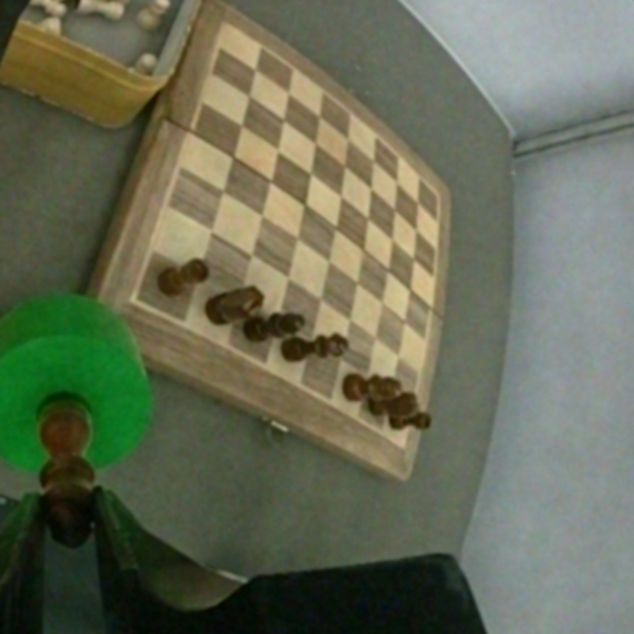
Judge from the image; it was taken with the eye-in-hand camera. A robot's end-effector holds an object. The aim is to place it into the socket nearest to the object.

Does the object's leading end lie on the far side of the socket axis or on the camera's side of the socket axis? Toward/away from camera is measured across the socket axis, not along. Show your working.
Leading end at (64, 421), socket at (64, 414)
Gap along the axis ≈ 15.2 mm
Pushed straight in, it lands at (63, 396)
Its miss has a component of 18.2 px towards the camera
Scale that way ≈ 2.1 px/mm
Offset = 18.2 / 2.1 = 8.7 mm
Answer: camera's side

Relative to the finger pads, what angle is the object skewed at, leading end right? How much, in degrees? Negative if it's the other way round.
0

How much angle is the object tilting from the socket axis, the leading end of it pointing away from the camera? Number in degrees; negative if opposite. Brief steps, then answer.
If it were straight, the object would be seen about 39° from end-on
It's seen about 35° from end-on
Its back end leans 39 - 35 = 4° towards the camera, so its leading end points away from the camera
Answer: 4

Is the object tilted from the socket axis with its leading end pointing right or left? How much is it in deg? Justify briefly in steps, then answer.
Leading end at (64, 421)
50 mm back along its center line: (69, 525)
If it were straight, that would be at (72, 533)
The difference has a component of 2.1 px left
At about 3.61 px/mm, that's 2.1 / 3.61 = 0.6 mm
Its back end leans asin(0.6 / 50) = 1° that way, so its leading end points right
Answer: right, 1°

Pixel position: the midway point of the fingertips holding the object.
(67, 486)

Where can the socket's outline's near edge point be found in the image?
(62, 391)

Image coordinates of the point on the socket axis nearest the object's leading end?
(65, 440)
